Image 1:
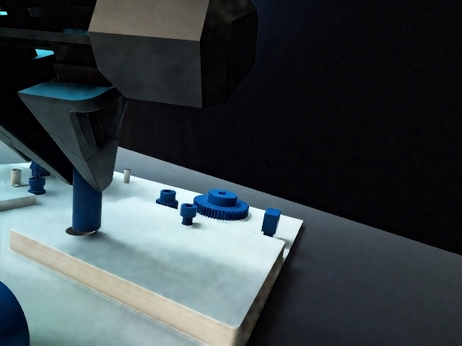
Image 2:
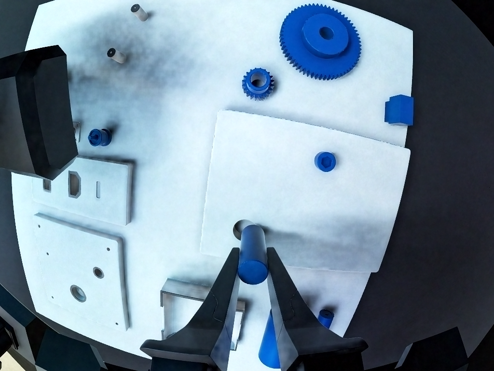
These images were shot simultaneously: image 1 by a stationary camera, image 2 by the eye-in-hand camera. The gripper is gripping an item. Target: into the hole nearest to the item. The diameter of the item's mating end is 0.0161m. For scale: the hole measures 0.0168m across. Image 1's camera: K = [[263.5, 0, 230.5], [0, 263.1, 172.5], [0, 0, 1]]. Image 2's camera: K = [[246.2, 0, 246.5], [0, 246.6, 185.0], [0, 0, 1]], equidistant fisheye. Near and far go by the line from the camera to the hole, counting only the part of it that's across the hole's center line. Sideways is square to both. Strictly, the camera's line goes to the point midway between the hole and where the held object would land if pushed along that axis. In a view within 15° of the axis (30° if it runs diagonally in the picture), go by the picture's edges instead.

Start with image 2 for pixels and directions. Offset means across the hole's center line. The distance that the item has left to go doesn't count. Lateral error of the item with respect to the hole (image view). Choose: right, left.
Right
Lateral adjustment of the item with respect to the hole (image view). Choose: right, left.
Left
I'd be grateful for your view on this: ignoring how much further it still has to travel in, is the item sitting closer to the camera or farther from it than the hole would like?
farther
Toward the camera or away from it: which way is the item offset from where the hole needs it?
Away
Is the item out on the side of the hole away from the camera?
Yes
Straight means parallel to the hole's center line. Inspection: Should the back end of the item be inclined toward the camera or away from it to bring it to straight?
The back end should be inclined 2° toward the camera.
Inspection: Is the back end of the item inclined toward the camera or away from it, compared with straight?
The back end is inclined 2° away from the camera.
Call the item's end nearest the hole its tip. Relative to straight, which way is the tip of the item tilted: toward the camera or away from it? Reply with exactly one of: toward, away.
toward
